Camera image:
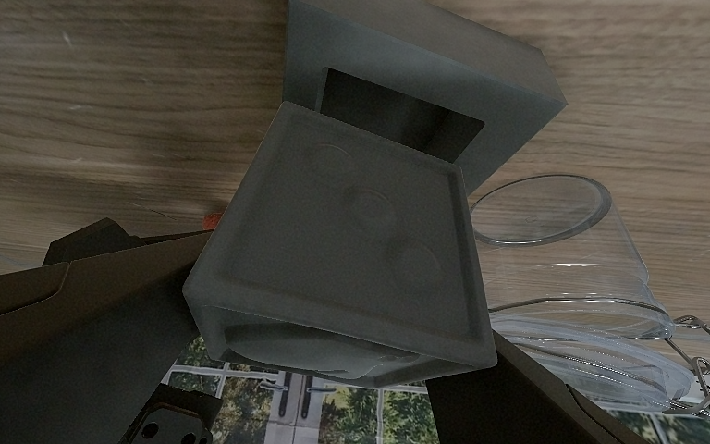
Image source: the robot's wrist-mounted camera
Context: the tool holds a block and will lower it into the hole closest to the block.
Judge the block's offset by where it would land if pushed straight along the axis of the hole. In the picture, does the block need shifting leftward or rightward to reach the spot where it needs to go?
It needs shifting rightward.
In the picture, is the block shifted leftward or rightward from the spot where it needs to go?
It's shifted leftward.
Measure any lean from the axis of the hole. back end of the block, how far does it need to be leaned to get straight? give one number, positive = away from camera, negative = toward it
+5°
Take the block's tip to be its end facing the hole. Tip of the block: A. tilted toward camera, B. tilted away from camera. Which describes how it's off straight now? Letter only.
B
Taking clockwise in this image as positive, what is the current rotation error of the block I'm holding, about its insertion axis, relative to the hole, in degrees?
+3°
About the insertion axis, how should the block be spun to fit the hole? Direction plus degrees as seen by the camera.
CCW 3°
